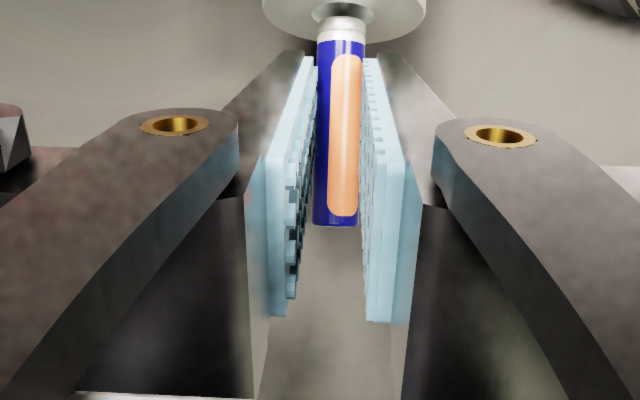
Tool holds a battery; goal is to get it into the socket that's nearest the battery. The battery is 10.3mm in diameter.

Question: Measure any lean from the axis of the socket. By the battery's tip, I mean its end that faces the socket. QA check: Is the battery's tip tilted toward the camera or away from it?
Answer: The tip is tilted 4.9° toward the camera.
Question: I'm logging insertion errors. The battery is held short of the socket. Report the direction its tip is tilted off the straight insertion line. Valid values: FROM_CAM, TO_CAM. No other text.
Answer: TO_CAM
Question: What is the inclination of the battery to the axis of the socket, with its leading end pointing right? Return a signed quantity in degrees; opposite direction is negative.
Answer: -1.3
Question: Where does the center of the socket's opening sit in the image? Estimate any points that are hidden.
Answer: (343, 16)
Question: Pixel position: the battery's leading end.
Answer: (341, 18)
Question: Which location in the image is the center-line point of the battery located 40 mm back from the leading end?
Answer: (335, 204)
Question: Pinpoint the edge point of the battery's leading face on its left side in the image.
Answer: (318, 17)
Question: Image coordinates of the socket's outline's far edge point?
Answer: (342, 28)
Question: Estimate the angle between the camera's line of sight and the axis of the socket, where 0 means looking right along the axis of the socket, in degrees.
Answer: 67.3°
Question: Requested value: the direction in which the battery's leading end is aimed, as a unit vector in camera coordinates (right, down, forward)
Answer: [0.03, -1.00, -0.03]
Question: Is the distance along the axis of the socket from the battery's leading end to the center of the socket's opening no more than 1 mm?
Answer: Yes
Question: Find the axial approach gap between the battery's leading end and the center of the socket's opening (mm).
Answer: 0.5 mm
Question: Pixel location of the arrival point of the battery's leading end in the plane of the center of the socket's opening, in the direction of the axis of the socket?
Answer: (342, 16)
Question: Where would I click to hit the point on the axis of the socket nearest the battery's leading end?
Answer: (342, 18)
